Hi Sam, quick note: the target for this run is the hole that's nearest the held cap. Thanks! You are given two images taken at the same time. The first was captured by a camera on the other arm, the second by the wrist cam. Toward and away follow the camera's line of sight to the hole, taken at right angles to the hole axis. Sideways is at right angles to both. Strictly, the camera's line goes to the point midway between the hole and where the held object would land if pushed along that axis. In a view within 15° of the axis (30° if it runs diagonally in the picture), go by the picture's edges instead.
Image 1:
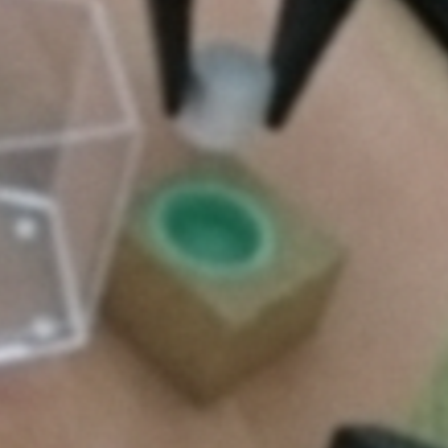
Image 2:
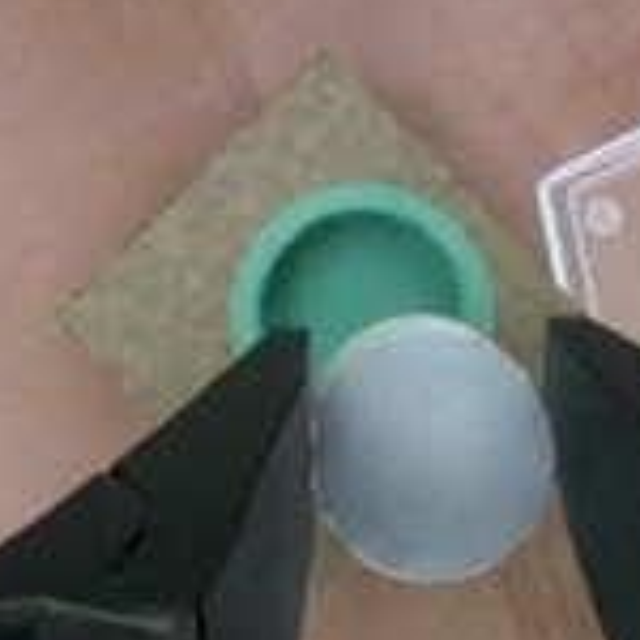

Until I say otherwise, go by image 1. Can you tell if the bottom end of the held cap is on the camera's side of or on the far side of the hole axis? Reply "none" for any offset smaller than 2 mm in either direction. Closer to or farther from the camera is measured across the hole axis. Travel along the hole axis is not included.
far side

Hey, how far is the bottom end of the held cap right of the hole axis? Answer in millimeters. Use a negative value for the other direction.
-7.7
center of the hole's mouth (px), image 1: (212, 228)
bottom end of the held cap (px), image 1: (215, 122)
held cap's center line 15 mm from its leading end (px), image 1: (229, 76)
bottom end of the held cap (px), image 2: (418, 425)
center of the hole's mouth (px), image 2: (362, 315)
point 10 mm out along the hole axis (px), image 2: (364, 319)
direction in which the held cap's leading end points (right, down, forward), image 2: [-0.02, 0.05, 1.00]
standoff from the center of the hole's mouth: 27.5 mm
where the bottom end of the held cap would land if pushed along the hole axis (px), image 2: (403, 393)
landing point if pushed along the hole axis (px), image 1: (191, 199)
